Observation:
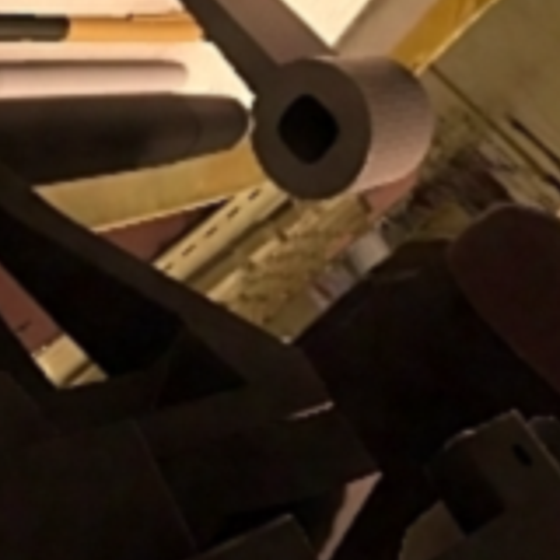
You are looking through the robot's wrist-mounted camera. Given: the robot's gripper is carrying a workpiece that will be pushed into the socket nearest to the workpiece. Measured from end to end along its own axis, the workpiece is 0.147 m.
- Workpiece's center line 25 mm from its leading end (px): (171, 128)
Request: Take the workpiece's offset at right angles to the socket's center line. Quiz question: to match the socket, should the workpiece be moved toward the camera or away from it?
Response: Toward it
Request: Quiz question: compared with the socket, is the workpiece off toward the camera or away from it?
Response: Away from it
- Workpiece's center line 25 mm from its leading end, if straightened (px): (172, 130)
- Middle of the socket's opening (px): (307, 128)
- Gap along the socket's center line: 30 mm
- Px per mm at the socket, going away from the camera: 3.2
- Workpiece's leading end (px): (234, 122)
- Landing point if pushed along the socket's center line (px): (295, 113)
